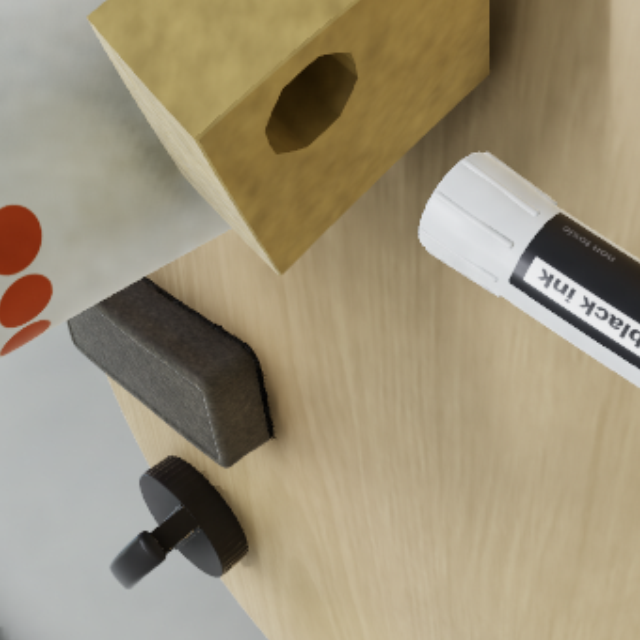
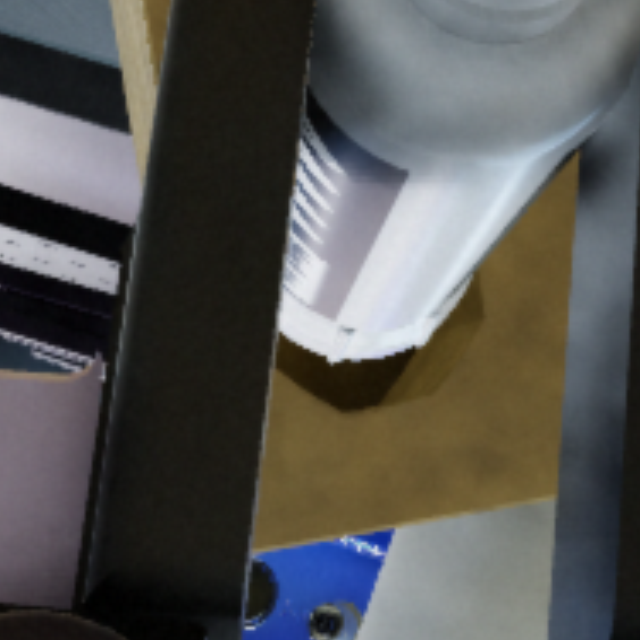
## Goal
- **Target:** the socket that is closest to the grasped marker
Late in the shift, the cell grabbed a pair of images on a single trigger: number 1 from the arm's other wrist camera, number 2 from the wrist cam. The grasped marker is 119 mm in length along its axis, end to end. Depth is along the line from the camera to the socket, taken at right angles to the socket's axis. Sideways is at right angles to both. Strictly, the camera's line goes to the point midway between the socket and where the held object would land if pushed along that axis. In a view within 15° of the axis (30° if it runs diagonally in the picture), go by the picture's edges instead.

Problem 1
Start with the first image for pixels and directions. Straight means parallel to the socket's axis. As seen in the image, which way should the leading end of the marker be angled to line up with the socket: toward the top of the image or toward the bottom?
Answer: top

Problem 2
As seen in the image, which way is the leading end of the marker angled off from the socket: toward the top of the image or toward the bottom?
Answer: bottom

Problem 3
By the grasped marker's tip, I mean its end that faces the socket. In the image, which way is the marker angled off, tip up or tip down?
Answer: Tip down

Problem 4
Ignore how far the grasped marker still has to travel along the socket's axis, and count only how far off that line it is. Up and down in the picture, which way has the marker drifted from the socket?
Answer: Up

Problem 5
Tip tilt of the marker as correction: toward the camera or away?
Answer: As correction, the tip should be tilted 3.0° toward the camera.

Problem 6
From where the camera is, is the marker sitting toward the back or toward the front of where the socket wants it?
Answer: front
